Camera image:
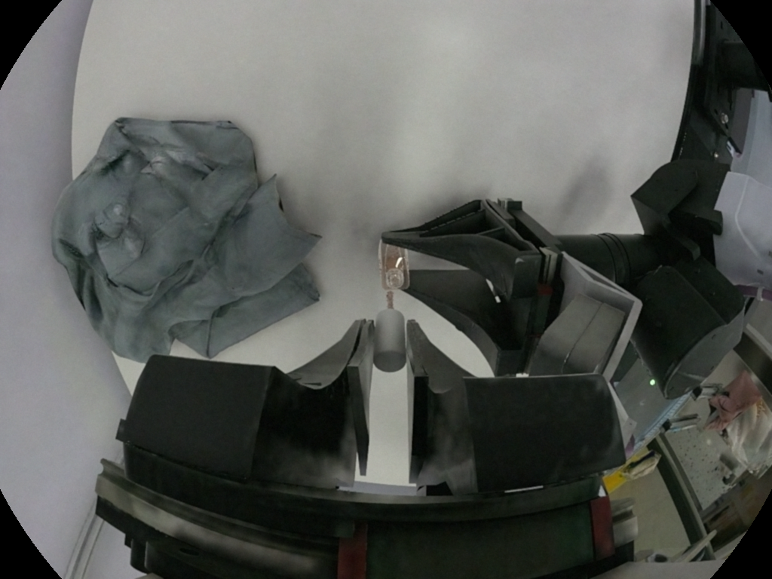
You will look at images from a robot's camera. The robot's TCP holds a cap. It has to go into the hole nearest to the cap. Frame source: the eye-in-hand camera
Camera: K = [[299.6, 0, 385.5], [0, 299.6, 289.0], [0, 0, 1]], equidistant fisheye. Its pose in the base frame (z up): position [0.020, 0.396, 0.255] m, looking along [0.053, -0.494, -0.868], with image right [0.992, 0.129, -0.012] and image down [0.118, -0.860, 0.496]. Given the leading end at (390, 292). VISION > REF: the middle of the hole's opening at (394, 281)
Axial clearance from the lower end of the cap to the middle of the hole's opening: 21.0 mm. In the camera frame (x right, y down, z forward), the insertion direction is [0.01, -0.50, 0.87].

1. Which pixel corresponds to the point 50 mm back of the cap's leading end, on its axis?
(389, 356)

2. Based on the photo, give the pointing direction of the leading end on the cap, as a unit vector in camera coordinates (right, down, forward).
[0.02, -0.55, 0.84]

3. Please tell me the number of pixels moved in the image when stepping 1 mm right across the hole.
1.6

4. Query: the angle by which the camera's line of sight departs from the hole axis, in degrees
28.3 degrees

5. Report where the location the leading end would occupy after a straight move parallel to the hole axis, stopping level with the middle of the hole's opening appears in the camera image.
(390, 276)

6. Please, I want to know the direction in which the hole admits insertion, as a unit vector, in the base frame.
[0.00, 0.00, -1.00]

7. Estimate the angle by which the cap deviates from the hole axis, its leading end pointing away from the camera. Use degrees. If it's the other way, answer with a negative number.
-3.5

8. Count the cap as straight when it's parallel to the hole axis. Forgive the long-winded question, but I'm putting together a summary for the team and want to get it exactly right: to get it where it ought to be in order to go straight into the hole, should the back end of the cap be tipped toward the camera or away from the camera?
Toward

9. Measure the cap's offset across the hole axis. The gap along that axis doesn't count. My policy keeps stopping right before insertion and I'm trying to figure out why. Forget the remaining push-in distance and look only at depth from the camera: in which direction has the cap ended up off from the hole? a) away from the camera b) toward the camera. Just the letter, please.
b

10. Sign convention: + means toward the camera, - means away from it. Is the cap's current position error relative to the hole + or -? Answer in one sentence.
The error is +.

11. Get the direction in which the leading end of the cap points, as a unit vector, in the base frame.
[0.00, 0.06, -1.00]

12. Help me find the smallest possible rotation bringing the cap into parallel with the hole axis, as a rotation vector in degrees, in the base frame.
[-4, 0, 0]

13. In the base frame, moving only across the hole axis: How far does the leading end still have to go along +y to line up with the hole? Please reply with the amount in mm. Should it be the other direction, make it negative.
-3.6
